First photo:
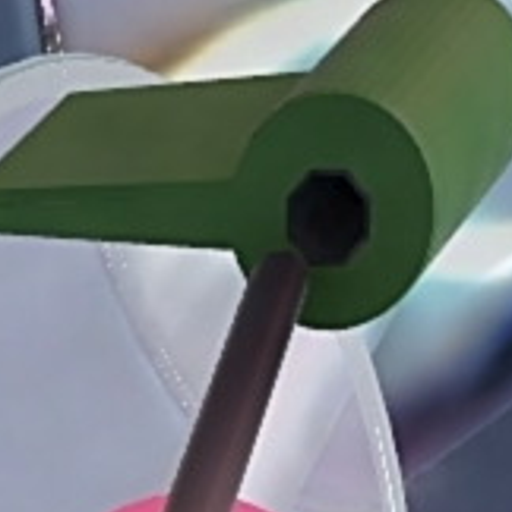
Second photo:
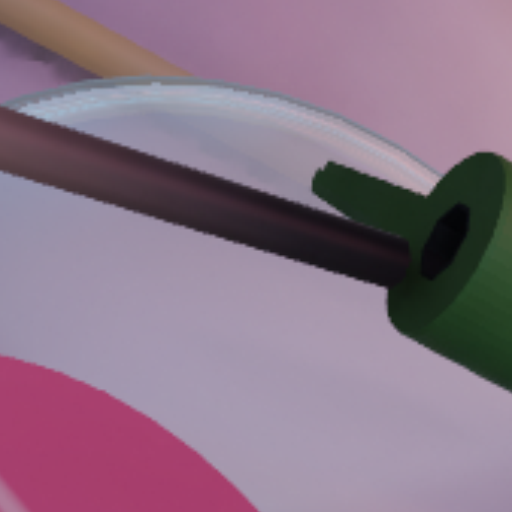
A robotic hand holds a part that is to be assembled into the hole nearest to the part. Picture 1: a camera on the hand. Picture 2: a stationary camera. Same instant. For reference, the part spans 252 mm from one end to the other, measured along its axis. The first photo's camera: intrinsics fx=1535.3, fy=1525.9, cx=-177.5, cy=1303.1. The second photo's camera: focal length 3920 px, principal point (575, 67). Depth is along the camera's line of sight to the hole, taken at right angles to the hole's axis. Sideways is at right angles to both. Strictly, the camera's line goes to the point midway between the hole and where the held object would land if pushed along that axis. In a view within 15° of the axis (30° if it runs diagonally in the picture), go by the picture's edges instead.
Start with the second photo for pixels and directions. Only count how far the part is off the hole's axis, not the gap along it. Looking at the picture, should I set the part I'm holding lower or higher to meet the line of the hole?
higher
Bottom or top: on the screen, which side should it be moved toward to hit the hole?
top
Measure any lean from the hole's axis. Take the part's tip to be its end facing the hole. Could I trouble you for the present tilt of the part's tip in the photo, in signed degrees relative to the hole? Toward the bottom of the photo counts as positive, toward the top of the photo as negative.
-9.0°
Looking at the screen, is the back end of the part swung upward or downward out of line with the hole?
downward
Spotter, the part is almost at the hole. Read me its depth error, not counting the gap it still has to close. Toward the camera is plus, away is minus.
-3 mm
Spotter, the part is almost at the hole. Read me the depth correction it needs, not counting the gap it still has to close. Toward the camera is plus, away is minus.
+3 mm
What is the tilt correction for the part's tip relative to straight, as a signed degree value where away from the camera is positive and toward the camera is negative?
-11.6°
